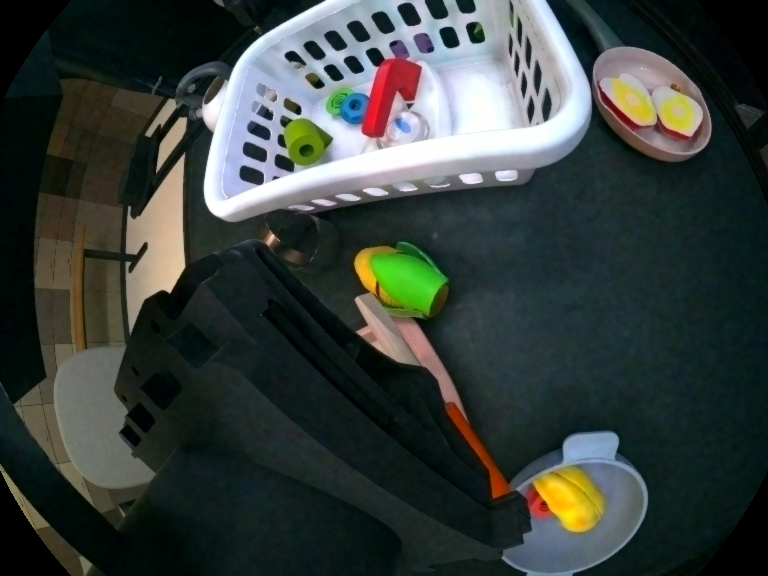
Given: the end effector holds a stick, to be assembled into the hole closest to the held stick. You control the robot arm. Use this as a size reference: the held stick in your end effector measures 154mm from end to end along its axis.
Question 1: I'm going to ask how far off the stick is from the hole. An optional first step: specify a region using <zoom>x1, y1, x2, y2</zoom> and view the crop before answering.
<zoom>210, 110, 540, 440</zoom>
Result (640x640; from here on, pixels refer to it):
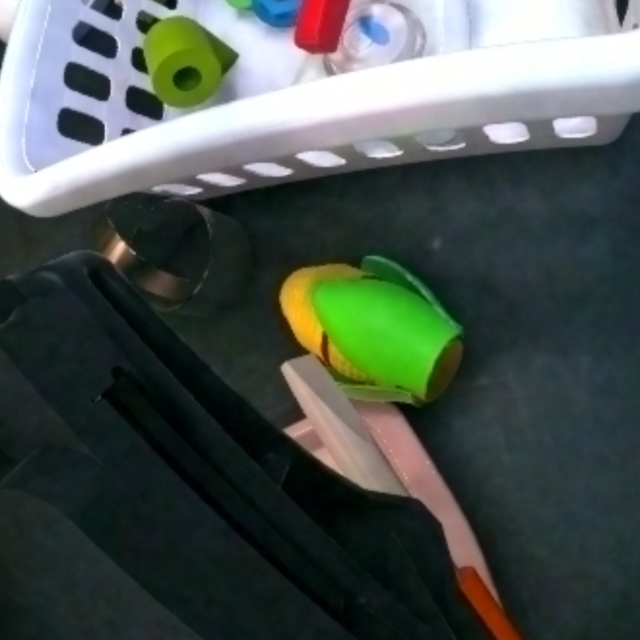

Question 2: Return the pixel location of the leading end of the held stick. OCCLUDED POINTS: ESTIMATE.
(296, 359)

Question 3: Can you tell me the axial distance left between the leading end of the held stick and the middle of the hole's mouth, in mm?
156.5 mm

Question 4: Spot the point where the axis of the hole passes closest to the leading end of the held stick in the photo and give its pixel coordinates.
(294, 356)

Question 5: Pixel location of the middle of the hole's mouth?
(187, 78)

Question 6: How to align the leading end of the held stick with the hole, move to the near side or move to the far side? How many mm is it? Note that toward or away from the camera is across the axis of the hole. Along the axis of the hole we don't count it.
near side, 2.0 mm

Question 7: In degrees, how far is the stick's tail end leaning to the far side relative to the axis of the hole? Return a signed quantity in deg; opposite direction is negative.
18

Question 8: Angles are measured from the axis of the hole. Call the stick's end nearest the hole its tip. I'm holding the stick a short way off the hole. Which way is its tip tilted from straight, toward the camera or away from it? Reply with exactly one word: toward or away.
toward

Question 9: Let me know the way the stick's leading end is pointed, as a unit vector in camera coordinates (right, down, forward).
[-0.54, -0.83, 0.18]

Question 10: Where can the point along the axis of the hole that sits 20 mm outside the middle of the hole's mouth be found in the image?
(195, 100)

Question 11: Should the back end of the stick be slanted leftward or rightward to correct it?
It should be slanted leftward.

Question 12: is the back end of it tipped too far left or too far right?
right

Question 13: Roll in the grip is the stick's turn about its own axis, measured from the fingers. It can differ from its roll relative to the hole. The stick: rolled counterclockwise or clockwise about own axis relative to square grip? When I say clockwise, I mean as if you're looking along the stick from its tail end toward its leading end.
counterclockwise
